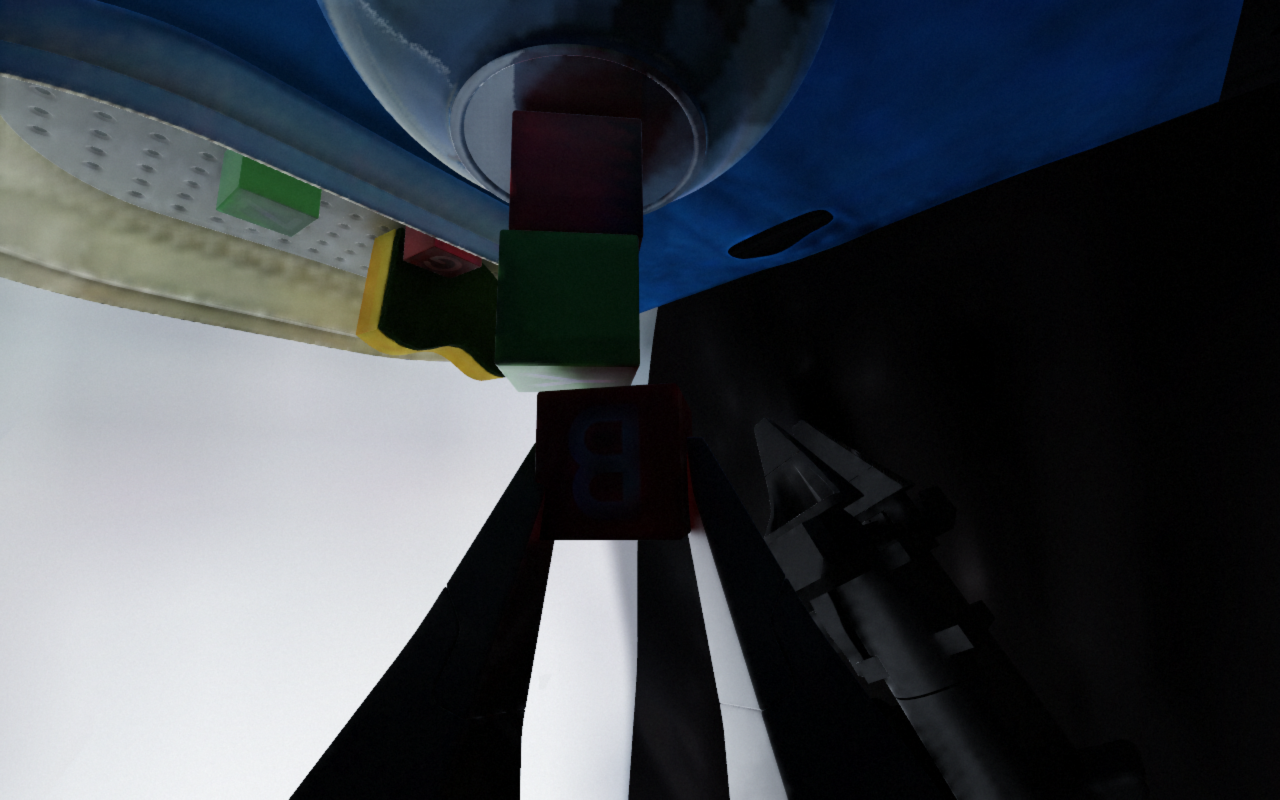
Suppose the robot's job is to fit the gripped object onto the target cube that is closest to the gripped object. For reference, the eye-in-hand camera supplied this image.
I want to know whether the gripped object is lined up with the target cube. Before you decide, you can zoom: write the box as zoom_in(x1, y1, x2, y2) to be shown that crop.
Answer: zoom_in(390, 150, 830, 590)
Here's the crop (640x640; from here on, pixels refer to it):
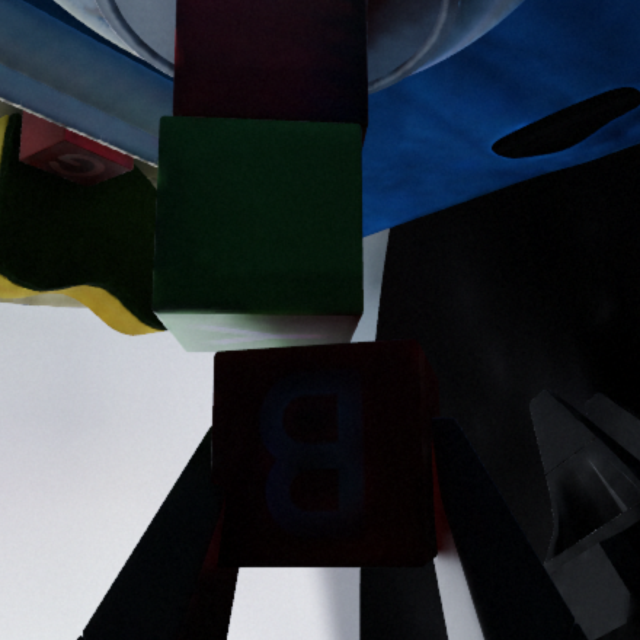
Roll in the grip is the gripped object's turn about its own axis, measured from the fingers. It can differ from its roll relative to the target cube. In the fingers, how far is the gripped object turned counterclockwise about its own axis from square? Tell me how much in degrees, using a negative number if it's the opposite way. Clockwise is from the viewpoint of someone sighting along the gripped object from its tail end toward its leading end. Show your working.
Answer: Across its leading end, its midline runs from (249, 370) to (429, 359)
Square in the fingers, that would run from (244, 366) to (429, 363)
So it's rolled about 12° counterclockwise
Answer: 12
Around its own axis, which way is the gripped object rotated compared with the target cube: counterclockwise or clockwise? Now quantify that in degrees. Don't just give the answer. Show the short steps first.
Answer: Across its leading end, its midline runs from (249, 370) to (429, 359)
Matched to the target cube, that would run from (243, 364) to (428, 365)
So it's rolled about 17° counterclockwise
Answer: Counterclockwise, 17°
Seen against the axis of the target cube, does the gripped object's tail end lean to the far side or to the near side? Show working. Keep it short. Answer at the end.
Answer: If it were straight, the gripped object would be seen about 80° from end-on
It's seen about 78° from end-on
Its tail end leans 80 - 78 = 2° to the near side, so its leading end points to the far side
Answer: Near side
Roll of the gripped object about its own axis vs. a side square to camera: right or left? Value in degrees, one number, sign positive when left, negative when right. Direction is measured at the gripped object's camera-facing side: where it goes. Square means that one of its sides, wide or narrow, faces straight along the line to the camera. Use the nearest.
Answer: 14
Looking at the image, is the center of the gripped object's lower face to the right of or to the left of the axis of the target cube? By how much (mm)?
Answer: Right, 11.8 mm
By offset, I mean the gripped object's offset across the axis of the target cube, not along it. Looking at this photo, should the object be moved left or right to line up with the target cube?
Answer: It should be moved left.
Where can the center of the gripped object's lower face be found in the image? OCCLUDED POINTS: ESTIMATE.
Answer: (337, 365)
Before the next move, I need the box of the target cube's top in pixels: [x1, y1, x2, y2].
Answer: [148, 312, 364, 354]
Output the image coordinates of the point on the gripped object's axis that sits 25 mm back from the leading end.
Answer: (338, 527)
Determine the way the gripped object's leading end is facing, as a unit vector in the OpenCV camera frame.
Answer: [-0.02, -0.98, 0.21]
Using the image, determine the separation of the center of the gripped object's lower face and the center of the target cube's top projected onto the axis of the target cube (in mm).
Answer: 4.7 mm
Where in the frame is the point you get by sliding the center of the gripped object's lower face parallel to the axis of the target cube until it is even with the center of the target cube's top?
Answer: (337, 336)
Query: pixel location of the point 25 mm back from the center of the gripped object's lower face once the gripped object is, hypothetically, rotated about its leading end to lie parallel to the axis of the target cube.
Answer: (338, 526)
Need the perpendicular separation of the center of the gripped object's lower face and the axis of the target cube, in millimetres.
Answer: 11.8 mm
